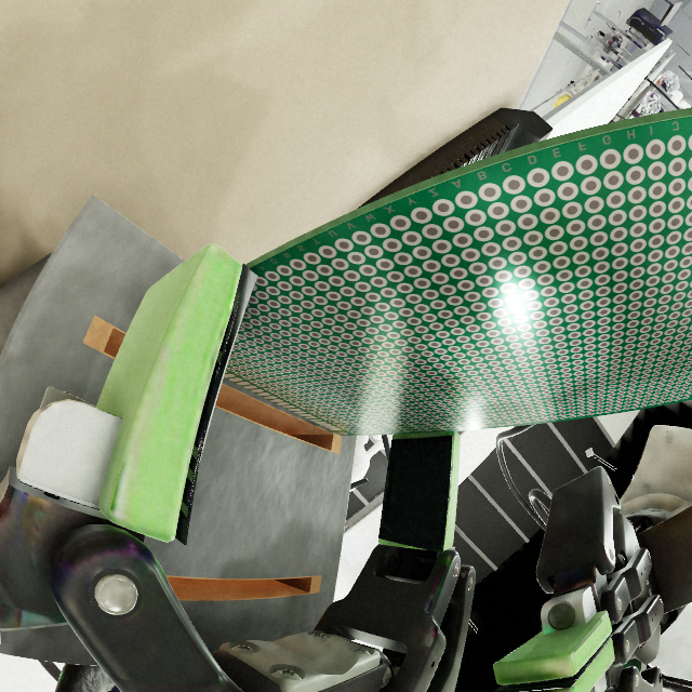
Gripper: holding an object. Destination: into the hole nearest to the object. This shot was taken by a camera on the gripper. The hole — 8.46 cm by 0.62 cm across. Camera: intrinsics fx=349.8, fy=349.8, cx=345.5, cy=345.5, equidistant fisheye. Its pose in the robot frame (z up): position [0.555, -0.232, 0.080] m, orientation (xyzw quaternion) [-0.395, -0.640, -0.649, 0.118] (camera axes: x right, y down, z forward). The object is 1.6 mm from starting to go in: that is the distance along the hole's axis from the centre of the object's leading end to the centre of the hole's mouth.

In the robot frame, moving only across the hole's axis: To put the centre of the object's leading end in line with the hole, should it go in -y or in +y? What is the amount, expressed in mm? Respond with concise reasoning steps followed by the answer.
Move down in the image ≈ 2.9 mm, along [0.53, -0.23, 0.81]
Move away from the camera ≈ -5.9 mm, along [-0.06, 0.95, 0.31]
y: 2.9 × -0.23 + -5.9 × 0.95 = -6.3 mm
Answer: -y, 6.3 mm
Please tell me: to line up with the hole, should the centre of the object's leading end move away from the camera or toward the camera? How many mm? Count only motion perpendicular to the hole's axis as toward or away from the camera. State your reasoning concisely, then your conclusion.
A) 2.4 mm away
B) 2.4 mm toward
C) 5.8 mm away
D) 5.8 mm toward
Leading end at (261, 394), hole at (243, 405)
Gap along the axis ≈ 1.6 mm
Pushed straight in, it lands at (257, 394)
Its miss has a component of 15.5 px away from the camera
Scale that way ≈ 2.65 px/mm
Offset = 15.5 / 2.65 = 5.8 mm
Answer: D
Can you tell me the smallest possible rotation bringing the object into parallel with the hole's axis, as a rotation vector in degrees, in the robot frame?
[-1, 1, -1]
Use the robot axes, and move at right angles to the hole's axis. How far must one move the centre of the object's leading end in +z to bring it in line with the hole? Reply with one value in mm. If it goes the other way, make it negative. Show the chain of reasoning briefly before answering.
Move down in the image ≈ 2.9 mm, along [0.53, -0.23, 0.81]
Move away from the camera ≈ -5.9 mm, along [-0.06, 0.95, 0.31]
z: 2.9 × 0.81 + -5.9 × 0.31 = 0.5 mm
Answer: 0.5
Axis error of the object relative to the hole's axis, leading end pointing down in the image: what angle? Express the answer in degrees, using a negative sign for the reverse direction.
0
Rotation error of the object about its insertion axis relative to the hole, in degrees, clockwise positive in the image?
+2
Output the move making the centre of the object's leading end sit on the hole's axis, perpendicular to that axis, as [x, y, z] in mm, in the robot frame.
[1.9, -6.2, 0.6]
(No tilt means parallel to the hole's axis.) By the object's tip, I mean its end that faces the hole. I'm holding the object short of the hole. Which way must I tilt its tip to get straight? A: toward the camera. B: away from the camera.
A
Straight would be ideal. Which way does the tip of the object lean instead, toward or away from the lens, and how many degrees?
Away from the lens, 2°
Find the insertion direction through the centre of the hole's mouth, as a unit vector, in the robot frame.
[0.84, 0.21, -0.49]
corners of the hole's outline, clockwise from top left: (113, 327), (333, 434), (331, 450), (103, 351)
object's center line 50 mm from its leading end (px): (418, 374)
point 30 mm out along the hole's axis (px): (324, 399)
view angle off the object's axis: 39°
